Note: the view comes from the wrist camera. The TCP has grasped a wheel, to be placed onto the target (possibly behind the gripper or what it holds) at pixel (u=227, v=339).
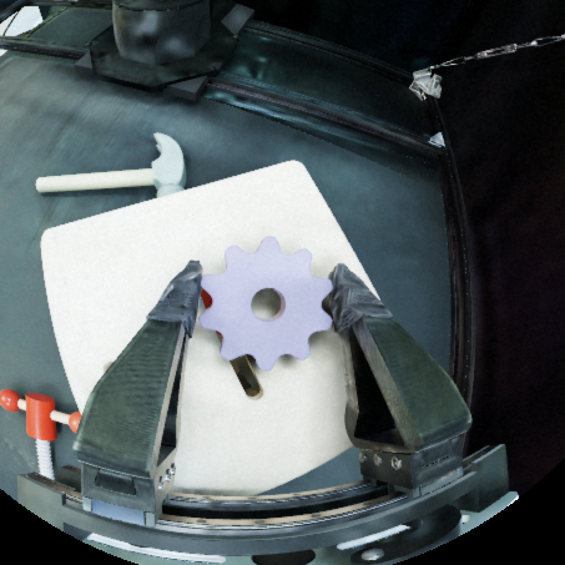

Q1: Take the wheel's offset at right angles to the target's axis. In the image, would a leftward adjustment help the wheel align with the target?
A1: Yes
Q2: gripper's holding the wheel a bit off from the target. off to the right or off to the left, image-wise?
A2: to the right
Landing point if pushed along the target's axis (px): (261, 306)
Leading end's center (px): (265, 303)
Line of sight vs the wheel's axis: 10°
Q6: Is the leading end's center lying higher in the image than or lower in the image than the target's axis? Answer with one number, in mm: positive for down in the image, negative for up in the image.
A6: -15
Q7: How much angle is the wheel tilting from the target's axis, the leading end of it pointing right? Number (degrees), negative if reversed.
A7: 1
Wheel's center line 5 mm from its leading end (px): (267, 304)
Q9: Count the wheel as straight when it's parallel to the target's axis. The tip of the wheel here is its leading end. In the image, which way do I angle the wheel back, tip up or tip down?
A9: Tip down
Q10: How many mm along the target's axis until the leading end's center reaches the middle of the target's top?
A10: Hard to tell when looking along the axis: about 5 to 19 mm. A look from the side would settle it.
